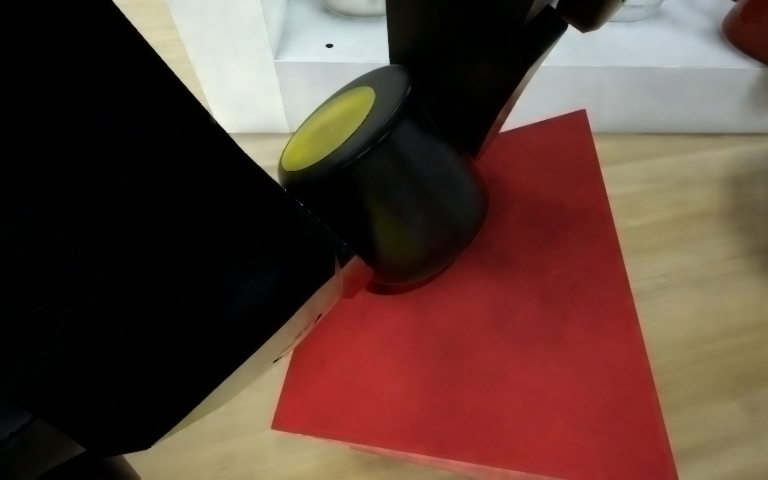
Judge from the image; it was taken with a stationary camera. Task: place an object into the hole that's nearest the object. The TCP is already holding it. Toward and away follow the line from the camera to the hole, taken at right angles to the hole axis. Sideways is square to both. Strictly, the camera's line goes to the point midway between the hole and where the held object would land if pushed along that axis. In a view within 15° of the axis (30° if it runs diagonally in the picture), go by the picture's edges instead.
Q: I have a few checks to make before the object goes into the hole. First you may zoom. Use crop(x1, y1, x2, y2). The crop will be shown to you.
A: crop(220, 70, 600, 450)
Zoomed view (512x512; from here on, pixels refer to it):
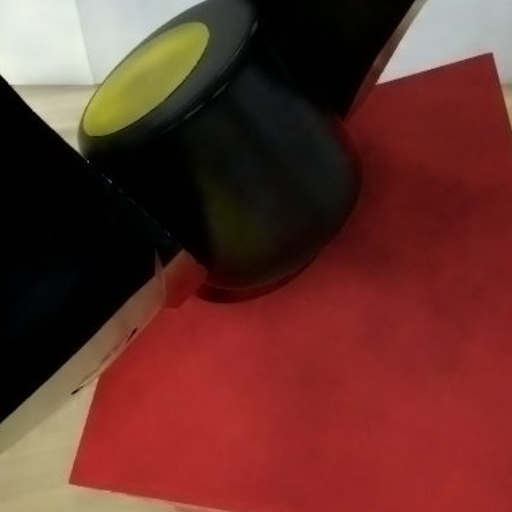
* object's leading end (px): (263, 200)
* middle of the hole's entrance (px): (245, 214)
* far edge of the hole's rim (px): (211, 166)
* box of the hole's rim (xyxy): [165, 141, 341, 302]
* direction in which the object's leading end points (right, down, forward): [0.54, 0.57, 0.62]
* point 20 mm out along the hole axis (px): (188, 141)
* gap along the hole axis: 8.2 mm
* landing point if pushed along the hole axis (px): (283, 228)
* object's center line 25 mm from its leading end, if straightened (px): (177, 77)
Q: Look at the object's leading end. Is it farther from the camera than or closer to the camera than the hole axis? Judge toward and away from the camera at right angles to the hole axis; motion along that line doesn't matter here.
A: closer
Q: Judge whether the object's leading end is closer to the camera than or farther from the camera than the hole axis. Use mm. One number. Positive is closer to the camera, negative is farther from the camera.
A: +7.9
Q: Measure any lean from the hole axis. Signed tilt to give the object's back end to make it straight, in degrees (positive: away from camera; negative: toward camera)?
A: -6°
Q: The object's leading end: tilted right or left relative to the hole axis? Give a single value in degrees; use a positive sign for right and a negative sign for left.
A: +2
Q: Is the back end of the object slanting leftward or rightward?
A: It slants leftward.
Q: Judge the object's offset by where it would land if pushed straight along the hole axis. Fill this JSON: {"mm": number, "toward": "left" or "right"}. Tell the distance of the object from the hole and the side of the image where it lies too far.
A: {"mm": 3.9, "toward": "right"}
